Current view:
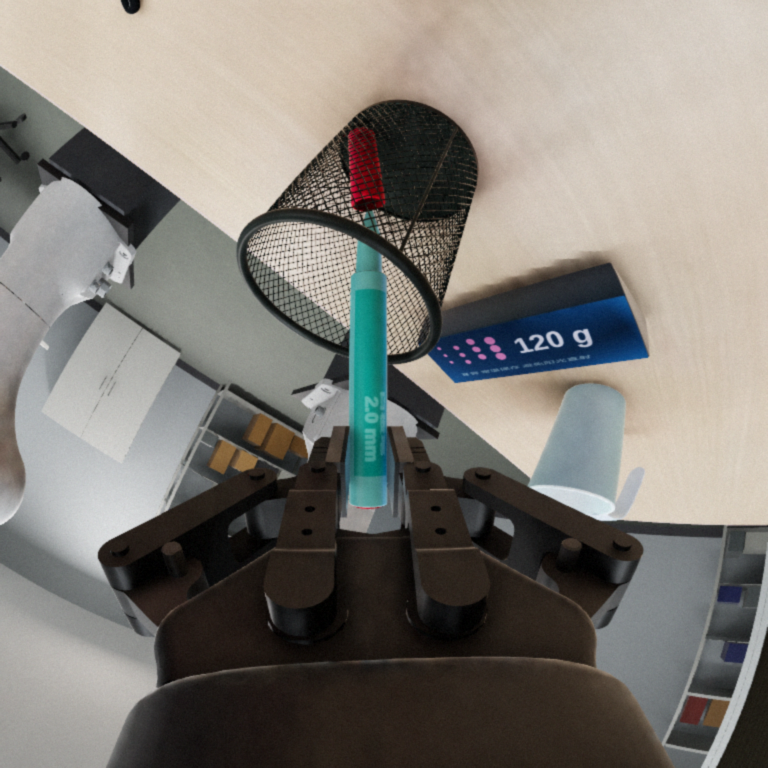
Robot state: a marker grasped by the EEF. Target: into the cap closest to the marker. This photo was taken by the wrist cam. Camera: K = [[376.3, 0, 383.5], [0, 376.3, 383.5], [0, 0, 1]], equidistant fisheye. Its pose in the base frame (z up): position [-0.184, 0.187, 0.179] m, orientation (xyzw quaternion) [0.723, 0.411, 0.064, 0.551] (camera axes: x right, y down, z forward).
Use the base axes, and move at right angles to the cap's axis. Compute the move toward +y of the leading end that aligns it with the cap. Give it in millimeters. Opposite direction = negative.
0
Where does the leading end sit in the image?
[369, 210]
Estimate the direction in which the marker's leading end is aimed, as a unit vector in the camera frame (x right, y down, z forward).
[0.00, -0.99, 0.10]
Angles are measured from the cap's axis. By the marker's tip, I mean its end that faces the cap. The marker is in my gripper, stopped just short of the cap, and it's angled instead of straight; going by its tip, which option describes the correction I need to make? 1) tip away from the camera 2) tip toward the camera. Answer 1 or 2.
2
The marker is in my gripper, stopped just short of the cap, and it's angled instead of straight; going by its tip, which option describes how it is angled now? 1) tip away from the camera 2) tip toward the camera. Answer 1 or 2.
1
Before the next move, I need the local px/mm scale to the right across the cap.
2.1
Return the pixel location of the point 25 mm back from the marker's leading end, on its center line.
[369, 256]
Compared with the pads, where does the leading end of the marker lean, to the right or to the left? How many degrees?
0.0 deg
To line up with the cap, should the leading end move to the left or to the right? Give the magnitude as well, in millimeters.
0 mm
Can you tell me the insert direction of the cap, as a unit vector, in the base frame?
[-0.60, 0.00, -0.80]
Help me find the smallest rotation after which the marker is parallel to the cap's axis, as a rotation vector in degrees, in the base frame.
[1, 9, -1]
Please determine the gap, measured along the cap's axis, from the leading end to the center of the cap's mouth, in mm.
3
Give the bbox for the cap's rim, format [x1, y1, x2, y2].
[354, 198, 382, 210]
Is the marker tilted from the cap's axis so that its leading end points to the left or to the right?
Right
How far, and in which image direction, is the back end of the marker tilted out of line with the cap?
5.5° to the left
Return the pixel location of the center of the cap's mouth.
[368, 204]
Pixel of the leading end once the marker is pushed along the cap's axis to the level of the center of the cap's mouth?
[369, 204]
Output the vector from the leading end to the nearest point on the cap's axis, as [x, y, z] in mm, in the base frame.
[-0.4, 0.1, 0.3]
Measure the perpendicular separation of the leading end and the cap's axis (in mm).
1
